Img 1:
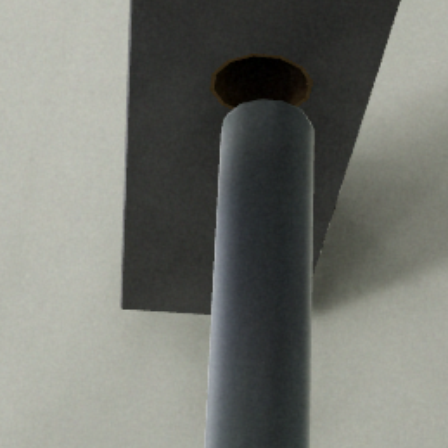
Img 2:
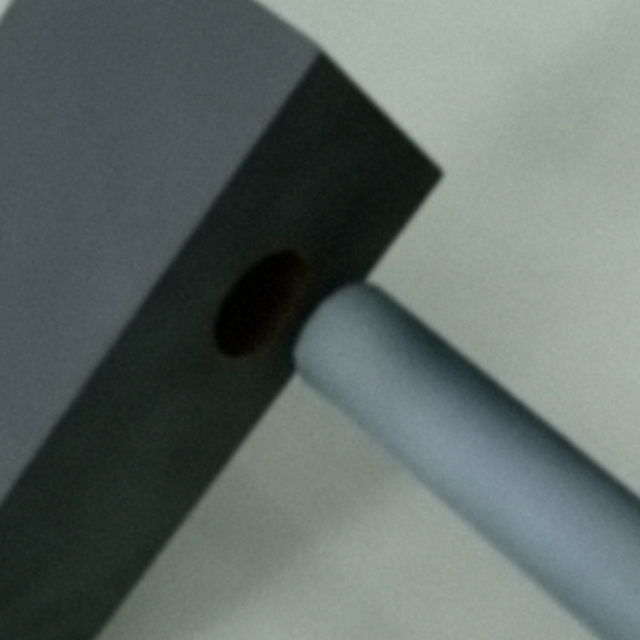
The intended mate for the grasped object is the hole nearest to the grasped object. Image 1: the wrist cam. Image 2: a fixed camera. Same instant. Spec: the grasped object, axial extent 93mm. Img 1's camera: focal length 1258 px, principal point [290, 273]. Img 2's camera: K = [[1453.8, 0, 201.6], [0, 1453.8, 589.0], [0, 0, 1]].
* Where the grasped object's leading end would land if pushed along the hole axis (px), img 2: [281, 284]
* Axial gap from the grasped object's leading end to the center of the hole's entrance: 6.2 mm
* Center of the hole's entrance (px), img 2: [261, 305]
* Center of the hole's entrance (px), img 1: [261, 86]
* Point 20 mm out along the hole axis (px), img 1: [258, 243]
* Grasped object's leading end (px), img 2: [332, 325]
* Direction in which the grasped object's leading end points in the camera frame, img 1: [0.02, -0.89, 0.46]

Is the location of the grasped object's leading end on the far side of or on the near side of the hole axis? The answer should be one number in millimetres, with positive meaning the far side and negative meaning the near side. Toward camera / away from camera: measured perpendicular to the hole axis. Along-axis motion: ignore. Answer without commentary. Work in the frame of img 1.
-2.3

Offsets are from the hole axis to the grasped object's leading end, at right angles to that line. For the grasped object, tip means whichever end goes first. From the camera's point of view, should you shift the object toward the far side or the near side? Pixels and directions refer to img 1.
The far side
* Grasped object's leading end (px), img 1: [267, 120]
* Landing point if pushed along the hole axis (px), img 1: [268, 73]
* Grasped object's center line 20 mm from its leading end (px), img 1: [262, 287]
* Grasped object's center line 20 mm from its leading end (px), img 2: [509, 475]

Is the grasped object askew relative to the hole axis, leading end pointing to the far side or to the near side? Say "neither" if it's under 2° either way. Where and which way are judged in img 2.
neither
